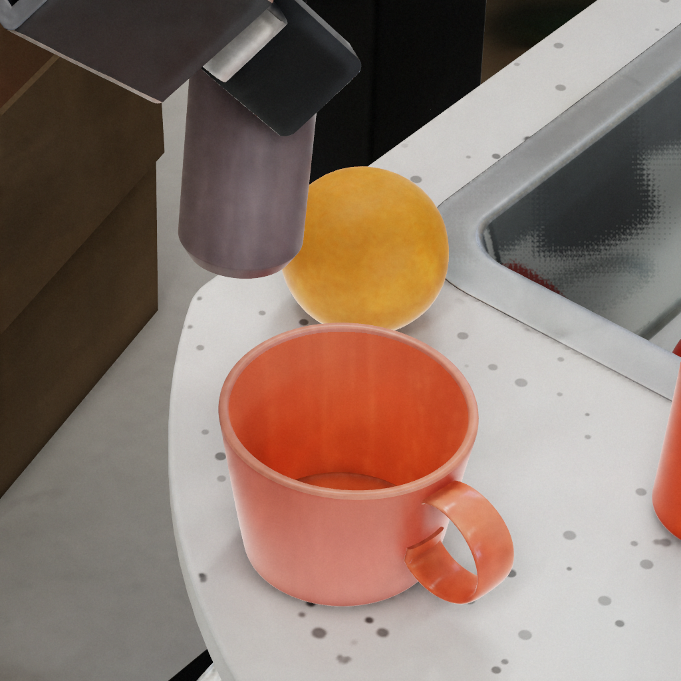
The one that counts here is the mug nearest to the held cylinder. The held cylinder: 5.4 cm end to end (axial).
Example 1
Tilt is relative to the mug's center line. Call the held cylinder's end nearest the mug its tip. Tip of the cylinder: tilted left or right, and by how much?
Left by 4°
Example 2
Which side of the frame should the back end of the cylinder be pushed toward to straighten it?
Left
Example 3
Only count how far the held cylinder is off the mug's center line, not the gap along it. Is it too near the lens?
No
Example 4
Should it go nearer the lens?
Yes
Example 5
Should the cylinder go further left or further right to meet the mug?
right
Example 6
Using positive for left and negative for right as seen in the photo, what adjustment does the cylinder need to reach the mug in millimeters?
-25 mm
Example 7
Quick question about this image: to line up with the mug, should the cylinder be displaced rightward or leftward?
It should be displaced rightward.
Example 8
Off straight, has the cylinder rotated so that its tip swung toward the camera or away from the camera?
Toward the camera
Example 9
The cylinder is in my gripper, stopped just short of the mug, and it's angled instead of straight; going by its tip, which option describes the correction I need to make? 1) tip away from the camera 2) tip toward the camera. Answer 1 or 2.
1
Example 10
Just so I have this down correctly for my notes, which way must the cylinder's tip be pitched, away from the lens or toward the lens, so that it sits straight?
Away
